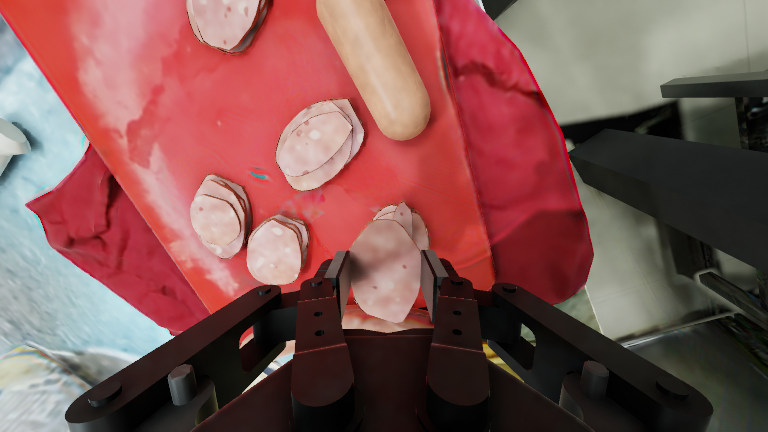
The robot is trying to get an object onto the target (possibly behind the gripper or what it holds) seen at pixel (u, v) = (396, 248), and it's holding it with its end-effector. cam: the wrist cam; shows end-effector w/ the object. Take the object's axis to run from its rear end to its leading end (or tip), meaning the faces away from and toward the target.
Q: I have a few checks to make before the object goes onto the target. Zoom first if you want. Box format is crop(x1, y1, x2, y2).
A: crop(260, 100, 480, 320)
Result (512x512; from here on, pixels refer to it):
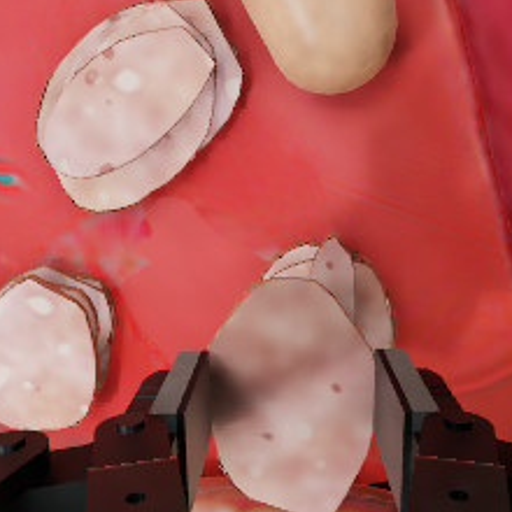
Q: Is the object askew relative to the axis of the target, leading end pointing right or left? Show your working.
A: Leading end at x=291, y=400
10 mm back along its center line: x=291, y=420
If it were straight, that would be at x=286, y=425
The difference has a component of 4.3 px right
At about 4.34 px/mm, that's 4.3 / 4.34 = 1.0 mm
Its rear end leans asin(1.0 / 10) = 6° that way, so its leading end points left
Final answer: left
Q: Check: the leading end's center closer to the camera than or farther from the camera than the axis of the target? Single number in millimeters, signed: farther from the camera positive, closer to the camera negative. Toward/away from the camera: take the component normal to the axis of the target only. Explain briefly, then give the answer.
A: Leading end at x=291, y=400, target at x=316, y=344
Gap along the axis ≈ 44.1 mm
Pushed straight on, it lands at x=306, y=318
Its miss has a component of 24.8 px closer to the camera
Scale that way ≈ 2.83 px/mm
Offset = 24.8 / 2.83 = 8.8 mm
Final answer: -8.8
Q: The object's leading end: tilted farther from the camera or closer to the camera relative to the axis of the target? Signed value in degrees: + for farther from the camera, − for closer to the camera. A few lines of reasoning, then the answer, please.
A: If it were straight, the object would be seen about 35° from end-on
It's seen about 27° from end-on
Its rear end leans 35 - 27 = 8° closer to the camera, so its leading end points farther from the camera
Final answer: 8
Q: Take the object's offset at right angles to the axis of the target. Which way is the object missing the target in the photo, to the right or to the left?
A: It's missing it to the left.
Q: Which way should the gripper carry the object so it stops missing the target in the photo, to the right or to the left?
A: It should carry it to the right.
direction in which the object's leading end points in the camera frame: [-0.01, -0.27, 0.96]
